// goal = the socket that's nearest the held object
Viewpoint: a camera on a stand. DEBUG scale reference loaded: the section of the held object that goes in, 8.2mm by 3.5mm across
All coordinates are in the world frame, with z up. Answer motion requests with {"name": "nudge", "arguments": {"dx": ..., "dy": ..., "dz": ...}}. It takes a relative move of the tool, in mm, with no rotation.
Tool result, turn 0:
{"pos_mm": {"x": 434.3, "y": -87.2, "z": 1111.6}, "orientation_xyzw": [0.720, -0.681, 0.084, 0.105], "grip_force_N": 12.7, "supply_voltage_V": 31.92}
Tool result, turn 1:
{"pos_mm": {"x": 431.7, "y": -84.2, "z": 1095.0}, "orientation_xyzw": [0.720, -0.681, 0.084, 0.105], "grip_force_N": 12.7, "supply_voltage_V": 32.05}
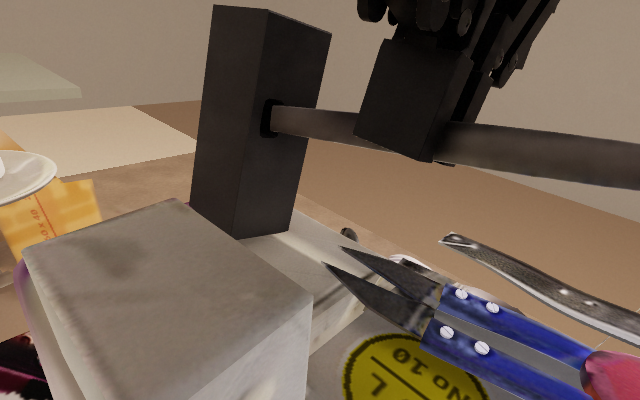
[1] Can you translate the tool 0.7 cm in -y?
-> {"name": "nudge", "arguments": {"dx": 0.0, "dy": -7.0, "dz": 0.0}}
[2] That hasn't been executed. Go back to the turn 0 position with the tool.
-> {"name": "nudge", "arguments": {"dx": 2.6, "dy": -3.0, "dz": 16.6}}
